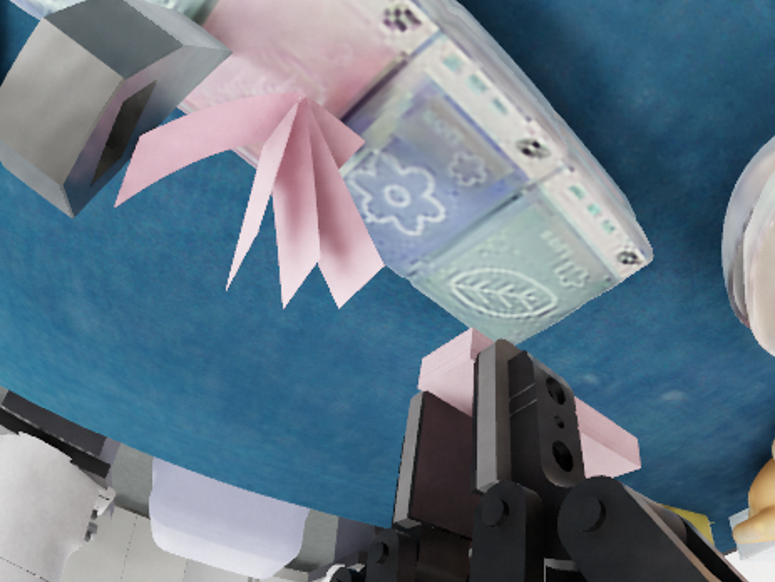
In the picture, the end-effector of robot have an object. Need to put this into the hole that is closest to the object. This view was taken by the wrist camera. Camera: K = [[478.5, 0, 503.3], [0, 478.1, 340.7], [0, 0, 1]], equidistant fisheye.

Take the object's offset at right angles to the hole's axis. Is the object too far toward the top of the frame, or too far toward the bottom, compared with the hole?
Too far toward the bottom
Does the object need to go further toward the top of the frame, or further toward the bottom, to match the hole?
Further toward the top
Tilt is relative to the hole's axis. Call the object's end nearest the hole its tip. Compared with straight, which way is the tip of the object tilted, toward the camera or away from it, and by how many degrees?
Away from the camera, 3°
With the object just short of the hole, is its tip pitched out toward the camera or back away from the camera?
Back away from the camera
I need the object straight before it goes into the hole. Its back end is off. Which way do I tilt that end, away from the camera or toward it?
Away from the camera.
